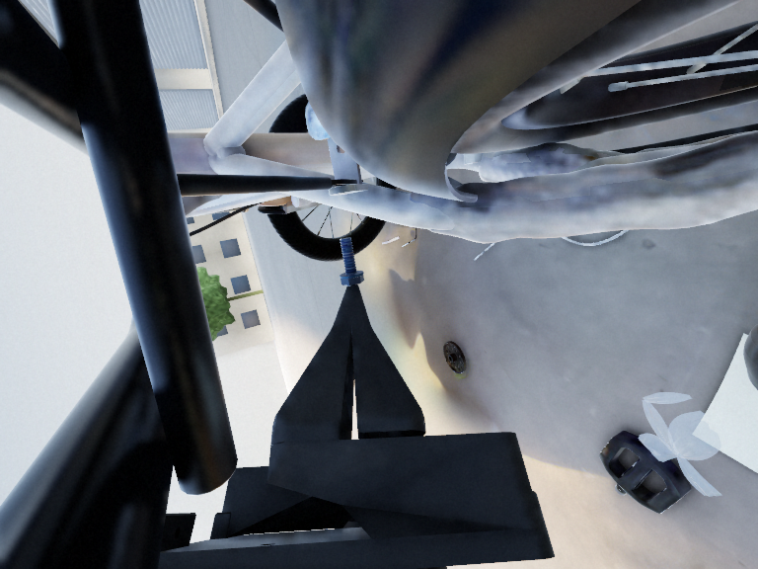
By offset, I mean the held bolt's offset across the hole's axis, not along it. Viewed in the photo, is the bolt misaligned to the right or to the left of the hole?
Left
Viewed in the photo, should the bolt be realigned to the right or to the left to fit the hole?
Right
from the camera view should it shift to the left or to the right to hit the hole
to the right
